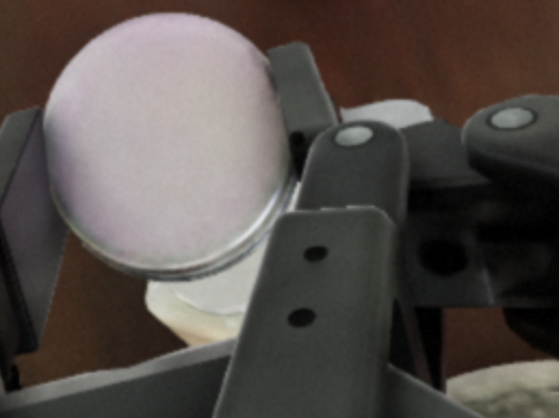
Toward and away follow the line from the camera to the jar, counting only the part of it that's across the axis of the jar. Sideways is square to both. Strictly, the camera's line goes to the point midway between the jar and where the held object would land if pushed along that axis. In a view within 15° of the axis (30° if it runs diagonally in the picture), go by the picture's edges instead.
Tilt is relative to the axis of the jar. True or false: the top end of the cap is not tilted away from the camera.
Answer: True

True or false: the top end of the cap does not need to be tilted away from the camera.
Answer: False

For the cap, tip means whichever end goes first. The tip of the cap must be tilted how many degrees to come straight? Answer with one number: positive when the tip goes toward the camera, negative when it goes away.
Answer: +7°

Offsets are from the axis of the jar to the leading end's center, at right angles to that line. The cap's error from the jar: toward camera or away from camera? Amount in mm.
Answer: Toward camera, 7.7 mm.
